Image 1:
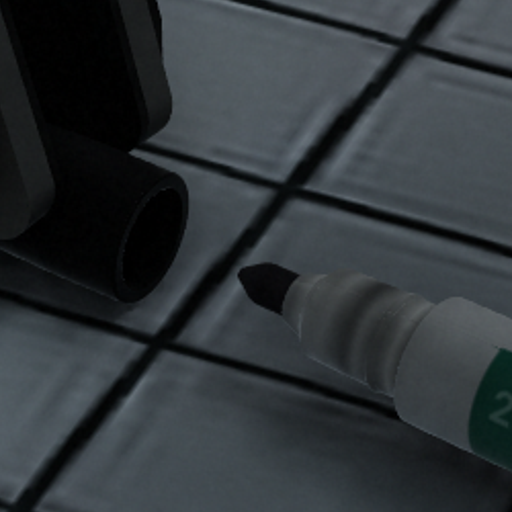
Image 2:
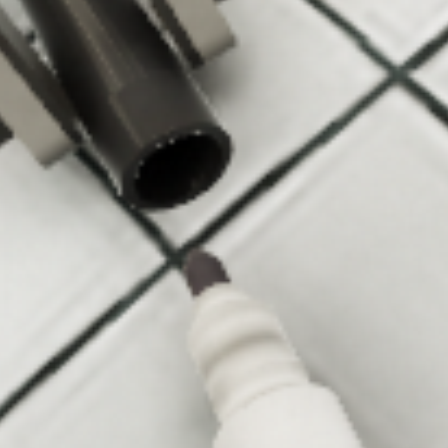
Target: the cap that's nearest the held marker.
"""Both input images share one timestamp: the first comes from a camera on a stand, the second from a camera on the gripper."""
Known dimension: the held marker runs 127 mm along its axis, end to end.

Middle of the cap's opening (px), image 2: (178, 169)
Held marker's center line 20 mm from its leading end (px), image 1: (387, 339)
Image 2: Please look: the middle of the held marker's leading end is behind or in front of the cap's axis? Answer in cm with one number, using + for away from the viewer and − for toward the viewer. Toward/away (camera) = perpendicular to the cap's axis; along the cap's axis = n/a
-0.3
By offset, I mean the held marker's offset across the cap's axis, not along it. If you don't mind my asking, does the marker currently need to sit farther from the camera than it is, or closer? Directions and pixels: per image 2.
farther
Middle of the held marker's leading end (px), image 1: (240, 272)
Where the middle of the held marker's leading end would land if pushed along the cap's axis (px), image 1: (138, 230)
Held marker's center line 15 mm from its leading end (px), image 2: (239, 346)
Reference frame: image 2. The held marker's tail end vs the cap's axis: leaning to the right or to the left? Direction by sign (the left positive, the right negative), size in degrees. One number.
4
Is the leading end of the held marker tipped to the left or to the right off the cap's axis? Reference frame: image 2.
Right
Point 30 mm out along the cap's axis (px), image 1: (379, 334)
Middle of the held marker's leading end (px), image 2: (193, 249)
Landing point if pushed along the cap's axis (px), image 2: (148, 173)
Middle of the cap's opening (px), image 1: (152, 239)
